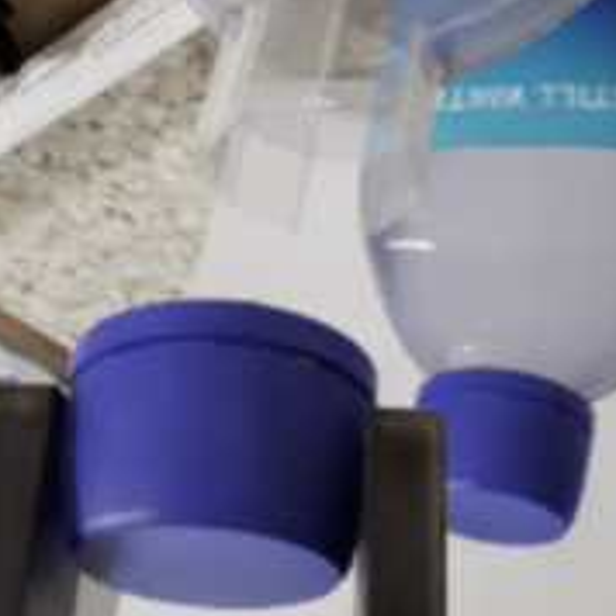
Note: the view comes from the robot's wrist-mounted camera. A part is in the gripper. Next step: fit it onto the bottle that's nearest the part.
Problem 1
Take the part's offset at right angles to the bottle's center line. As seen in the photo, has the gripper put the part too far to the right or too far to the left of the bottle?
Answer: It has put it too far to the left.

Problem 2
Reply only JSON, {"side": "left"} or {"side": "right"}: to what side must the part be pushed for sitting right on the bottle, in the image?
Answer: {"side": "right"}

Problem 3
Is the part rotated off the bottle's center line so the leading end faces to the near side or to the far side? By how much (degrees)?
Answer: far side, 1.2°

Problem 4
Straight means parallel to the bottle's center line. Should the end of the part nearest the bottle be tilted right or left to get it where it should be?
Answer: right

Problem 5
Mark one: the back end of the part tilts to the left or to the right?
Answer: right

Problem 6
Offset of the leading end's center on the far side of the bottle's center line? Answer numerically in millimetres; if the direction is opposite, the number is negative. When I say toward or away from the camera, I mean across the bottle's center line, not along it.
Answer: 4.1

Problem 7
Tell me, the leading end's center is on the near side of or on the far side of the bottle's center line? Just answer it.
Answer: far side
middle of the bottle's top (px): (306, 175)
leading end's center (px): (224, 368)
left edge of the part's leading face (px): (72, 351)
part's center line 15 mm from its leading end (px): (212, 506)
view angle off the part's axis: 63.3°
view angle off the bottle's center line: 53.8°
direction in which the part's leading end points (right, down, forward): [0.07, -0.84, 0.53]
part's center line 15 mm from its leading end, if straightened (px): (192, 503)
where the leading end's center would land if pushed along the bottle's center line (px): (268, 188)
